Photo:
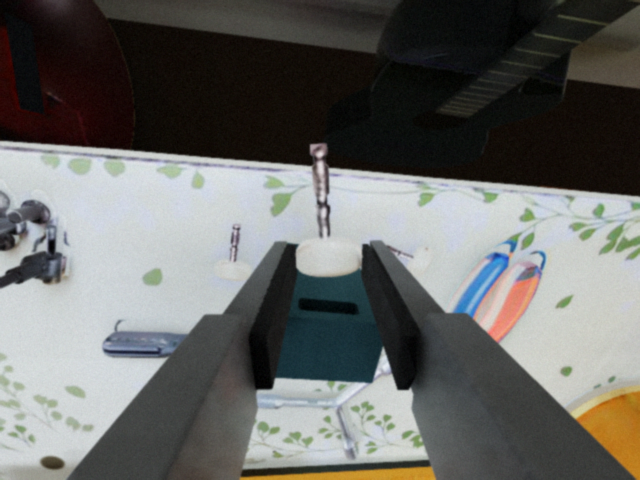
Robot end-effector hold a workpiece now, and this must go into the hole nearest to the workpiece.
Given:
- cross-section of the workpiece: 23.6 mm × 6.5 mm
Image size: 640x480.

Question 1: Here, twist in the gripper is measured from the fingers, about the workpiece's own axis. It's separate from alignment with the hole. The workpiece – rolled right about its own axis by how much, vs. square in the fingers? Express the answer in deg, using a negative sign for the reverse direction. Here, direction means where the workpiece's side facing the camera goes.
0
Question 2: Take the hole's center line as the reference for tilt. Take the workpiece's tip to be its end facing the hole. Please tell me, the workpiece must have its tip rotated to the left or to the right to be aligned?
To the left.
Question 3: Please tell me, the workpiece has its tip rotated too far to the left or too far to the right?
Too far to the right.
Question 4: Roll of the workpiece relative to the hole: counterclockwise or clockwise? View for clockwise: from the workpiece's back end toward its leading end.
clockwise
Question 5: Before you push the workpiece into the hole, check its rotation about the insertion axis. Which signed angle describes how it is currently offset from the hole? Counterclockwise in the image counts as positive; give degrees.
-5°
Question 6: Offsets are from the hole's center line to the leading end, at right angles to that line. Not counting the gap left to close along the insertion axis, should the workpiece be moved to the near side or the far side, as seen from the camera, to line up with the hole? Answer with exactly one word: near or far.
far
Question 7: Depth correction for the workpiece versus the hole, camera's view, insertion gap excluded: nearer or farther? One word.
farther
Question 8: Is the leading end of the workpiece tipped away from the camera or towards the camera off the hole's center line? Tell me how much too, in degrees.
away, 3°
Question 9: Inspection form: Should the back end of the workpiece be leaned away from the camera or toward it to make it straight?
The back end should be leaned 3° away from the camera.
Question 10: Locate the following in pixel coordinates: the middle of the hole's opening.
(328, 306)
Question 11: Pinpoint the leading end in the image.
(329, 274)
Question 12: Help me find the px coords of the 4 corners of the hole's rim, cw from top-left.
(298, 297), (356, 303), (360, 315), (298, 309)
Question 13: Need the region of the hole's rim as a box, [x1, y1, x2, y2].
[298, 297, 360, 315]
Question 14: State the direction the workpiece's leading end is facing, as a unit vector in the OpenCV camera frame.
[0.07, 0.94, 0.34]
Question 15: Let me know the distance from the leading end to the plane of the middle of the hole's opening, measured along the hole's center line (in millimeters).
19 mm
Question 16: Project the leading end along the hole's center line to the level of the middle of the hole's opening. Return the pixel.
(322, 317)
